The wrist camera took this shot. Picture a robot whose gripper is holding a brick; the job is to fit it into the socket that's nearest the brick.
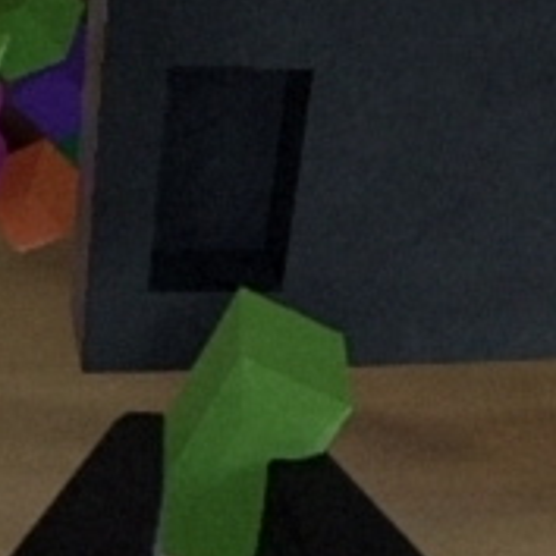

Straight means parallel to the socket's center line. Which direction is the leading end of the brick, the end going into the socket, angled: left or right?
right

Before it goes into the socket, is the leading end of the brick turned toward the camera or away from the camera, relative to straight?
away

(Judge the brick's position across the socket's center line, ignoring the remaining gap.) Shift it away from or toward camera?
Toward

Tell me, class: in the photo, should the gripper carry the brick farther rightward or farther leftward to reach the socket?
It should carry it farther rightward.

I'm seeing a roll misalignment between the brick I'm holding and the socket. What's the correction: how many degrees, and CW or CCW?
22° CCW

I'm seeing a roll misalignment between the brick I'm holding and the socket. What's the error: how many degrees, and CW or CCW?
22° CW

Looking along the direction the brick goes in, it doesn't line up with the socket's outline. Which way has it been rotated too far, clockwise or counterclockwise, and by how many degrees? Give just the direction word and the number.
clockwise 22
